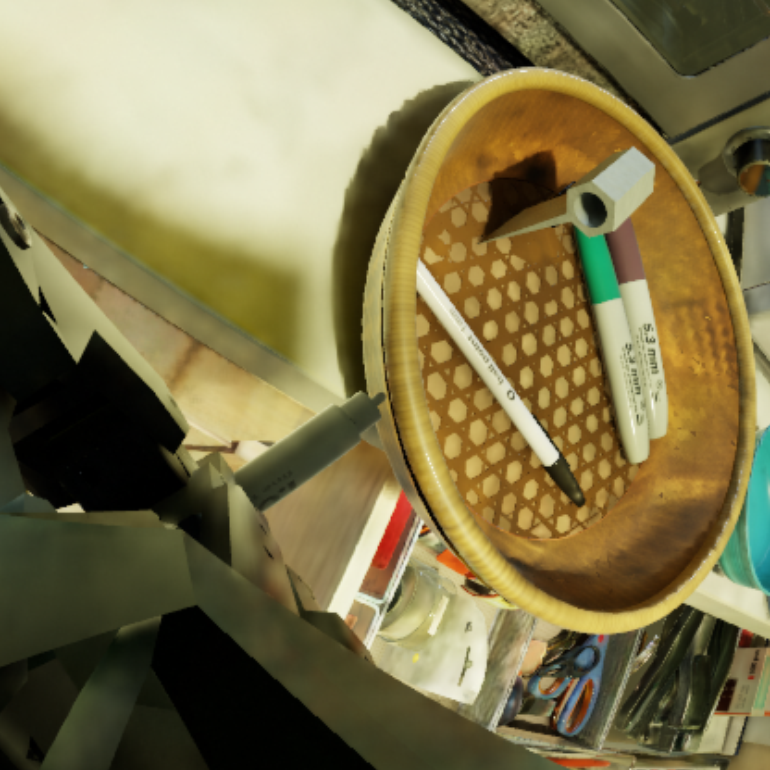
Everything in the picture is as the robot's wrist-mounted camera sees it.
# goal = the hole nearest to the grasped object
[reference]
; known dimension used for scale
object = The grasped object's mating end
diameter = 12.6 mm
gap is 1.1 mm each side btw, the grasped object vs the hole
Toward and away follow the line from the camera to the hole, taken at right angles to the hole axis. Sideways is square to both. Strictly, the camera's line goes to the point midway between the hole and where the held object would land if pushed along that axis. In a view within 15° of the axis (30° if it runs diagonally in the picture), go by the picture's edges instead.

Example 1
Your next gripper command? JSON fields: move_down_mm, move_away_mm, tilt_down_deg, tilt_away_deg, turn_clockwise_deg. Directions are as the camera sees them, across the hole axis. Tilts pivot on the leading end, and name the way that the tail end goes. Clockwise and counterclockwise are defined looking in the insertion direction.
{"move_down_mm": -3.5, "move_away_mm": 1.9, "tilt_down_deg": 1, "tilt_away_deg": -8, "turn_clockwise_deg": 0}
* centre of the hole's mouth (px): (590, 210)
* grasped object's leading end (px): (385, 394)
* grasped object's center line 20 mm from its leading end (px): (324, 437)
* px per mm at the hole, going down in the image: 2.6
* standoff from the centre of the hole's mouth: 120 mm
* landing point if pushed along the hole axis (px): (599, 214)
